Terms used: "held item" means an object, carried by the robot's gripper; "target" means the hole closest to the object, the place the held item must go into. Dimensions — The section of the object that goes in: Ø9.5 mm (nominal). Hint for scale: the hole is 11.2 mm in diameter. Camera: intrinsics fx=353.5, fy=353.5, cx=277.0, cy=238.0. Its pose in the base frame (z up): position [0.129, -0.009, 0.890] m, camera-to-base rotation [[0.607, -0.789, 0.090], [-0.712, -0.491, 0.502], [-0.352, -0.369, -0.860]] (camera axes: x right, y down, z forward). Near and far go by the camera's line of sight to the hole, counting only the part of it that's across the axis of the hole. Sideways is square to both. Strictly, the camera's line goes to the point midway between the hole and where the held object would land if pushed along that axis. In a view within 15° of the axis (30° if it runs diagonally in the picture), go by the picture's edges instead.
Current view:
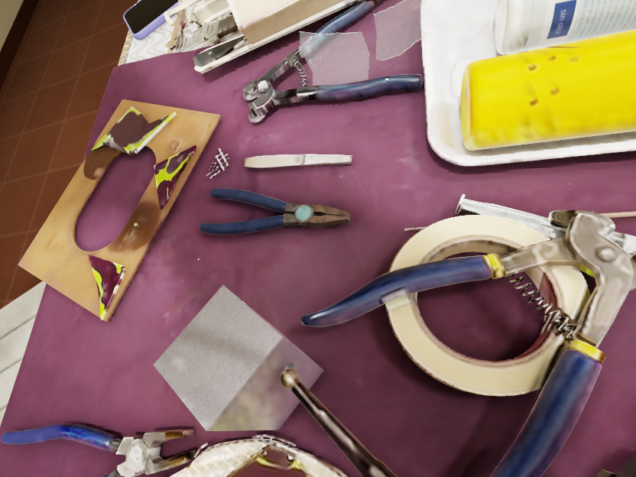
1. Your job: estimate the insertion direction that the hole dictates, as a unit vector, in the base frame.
[0.00, 1.00, 0.00]
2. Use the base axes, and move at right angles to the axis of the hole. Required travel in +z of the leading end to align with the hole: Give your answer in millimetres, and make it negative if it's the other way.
-10.3
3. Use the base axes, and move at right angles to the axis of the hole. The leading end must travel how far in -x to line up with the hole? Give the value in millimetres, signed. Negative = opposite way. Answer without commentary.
-0.3
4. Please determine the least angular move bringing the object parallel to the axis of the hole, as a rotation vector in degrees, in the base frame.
[12, 0, 1]
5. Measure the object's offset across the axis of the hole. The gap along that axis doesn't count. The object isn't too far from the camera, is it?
No, it isn't.
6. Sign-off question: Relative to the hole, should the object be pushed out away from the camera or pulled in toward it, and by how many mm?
Out away from the camera, 10.1 mm
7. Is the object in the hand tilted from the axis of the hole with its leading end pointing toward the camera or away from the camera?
Away
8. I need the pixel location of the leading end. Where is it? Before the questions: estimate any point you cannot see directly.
(283, 372)
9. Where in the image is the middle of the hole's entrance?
(287, 369)
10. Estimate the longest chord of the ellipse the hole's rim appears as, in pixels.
22
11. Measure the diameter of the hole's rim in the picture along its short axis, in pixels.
6
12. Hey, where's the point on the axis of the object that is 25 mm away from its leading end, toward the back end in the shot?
(317, 408)
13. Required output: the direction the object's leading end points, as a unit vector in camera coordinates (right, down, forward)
[-0.61, -0.41, 0.68]
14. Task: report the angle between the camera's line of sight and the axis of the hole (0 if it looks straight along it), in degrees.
74
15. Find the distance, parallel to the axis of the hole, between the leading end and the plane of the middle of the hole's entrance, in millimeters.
2.3 mm
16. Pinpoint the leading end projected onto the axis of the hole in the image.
(290, 372)
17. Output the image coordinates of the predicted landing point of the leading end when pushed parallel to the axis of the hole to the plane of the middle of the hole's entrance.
(280, 369)
